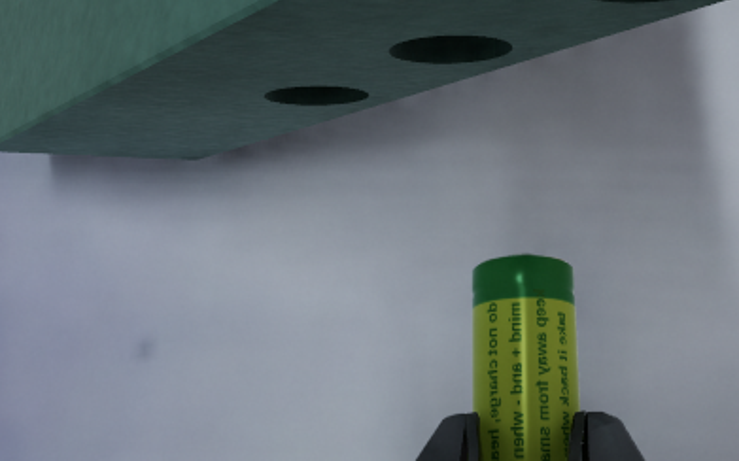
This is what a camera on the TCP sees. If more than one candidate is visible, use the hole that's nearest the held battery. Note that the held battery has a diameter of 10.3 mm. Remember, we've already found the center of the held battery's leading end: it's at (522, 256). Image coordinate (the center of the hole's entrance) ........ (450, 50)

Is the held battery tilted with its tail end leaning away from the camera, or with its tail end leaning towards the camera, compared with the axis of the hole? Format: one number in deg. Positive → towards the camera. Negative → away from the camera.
14
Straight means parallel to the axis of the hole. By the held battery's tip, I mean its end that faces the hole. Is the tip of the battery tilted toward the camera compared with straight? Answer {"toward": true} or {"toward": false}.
{"toward": false}
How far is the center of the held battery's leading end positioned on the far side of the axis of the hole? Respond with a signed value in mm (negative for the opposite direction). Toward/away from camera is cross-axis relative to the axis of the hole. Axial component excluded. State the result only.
-0.4
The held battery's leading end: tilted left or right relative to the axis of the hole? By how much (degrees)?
right, 2 degrees
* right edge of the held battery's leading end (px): (572, 255)
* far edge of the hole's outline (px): (453, 63)
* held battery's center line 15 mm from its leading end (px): (526, 410)
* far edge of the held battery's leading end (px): (521, 269)
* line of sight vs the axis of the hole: 77 degrees
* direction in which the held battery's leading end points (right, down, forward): [-0.03, -0.91, 0.42]
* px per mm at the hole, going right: 9.5
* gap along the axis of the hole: 21.8 mm
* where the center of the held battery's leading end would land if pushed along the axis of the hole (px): (512, 47)
